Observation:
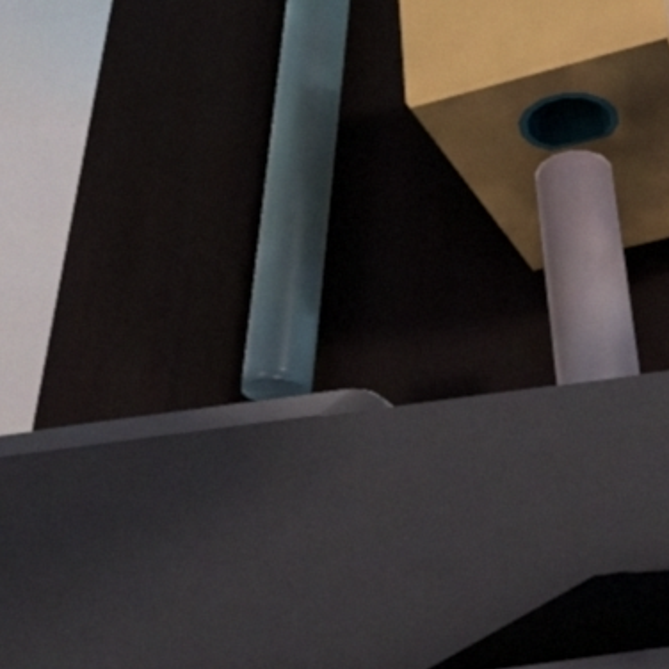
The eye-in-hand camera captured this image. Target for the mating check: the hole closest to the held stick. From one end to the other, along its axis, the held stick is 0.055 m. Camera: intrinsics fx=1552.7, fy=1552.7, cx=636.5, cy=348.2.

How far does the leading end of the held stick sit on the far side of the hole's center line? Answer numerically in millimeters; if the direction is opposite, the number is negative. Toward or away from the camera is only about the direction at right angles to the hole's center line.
-1.6
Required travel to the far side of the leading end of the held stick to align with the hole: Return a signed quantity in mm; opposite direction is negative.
1.6
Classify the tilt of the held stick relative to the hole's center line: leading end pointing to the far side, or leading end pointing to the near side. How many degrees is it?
3° to the far side
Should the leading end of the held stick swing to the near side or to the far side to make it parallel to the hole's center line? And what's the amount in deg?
3° to the near side
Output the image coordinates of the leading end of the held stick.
(573,173)
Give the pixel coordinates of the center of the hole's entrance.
(568,122)
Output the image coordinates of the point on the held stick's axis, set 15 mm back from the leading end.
(589,302)
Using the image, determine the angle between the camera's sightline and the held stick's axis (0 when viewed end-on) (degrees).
54
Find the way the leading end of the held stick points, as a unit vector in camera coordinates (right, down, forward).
[-0.12, -0.87, 0.48]
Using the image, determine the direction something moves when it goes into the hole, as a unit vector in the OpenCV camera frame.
[-0.12, -0.89, 0.44]
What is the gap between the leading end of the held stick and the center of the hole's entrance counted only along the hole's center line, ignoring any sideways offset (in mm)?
7.2
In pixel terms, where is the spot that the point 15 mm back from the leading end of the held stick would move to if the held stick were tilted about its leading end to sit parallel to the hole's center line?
(589,307)
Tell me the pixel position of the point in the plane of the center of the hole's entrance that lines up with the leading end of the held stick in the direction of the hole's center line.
(566,113)
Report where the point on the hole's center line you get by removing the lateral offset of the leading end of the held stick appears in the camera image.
(575,182)
